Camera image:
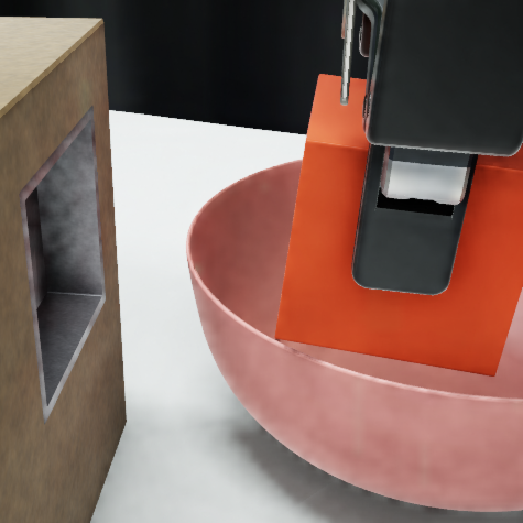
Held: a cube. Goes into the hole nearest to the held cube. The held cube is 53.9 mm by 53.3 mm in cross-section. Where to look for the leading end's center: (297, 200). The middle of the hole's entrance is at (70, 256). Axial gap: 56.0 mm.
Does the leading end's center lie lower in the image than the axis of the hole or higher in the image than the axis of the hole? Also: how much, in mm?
higher, 17.7 mm
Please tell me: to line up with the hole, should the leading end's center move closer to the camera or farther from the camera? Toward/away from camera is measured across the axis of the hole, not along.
closer
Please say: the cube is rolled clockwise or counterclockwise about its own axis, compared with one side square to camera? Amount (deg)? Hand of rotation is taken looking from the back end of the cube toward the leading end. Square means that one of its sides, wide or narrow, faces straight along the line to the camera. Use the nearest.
counterclockwise, 24°
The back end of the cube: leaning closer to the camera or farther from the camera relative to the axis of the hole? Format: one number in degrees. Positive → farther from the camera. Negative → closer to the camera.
1
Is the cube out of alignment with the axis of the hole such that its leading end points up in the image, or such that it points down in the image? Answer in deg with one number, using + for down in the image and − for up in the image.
-6
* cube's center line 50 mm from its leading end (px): (493, 230)
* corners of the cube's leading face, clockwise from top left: (319, 73), (291, 244), (274, 339), (305, 139)
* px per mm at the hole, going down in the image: 3.9
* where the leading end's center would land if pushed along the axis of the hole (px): (91, 189)
